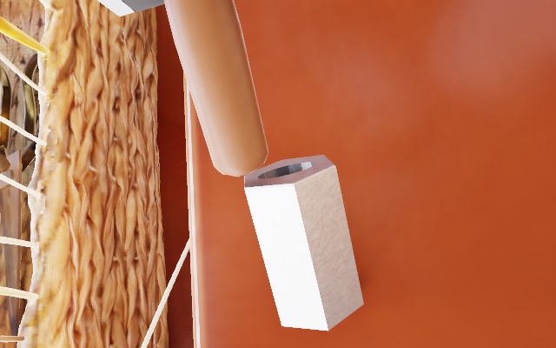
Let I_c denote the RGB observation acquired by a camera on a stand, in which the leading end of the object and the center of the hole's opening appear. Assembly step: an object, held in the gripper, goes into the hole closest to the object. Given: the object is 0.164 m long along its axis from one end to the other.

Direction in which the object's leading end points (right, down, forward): [0.23, 0.94, 0.26]
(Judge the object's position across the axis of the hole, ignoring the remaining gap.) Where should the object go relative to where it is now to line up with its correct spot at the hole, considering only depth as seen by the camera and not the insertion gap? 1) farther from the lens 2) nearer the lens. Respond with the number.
1
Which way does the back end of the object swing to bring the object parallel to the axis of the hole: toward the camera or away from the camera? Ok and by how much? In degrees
0.0 deg
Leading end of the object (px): (244, 170)
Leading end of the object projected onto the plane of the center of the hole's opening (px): (248, 184)
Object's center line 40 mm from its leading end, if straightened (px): (207, 32)
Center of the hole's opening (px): (286, 170)
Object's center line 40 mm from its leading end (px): (207, 32)
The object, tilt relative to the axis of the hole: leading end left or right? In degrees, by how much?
Left, 0.2 deg
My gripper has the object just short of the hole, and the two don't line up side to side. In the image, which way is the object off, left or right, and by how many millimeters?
Left, 12.7 mm
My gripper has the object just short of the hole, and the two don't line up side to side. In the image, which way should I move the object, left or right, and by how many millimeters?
Right, 12.7 mm
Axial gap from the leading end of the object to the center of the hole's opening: 0.0043 m
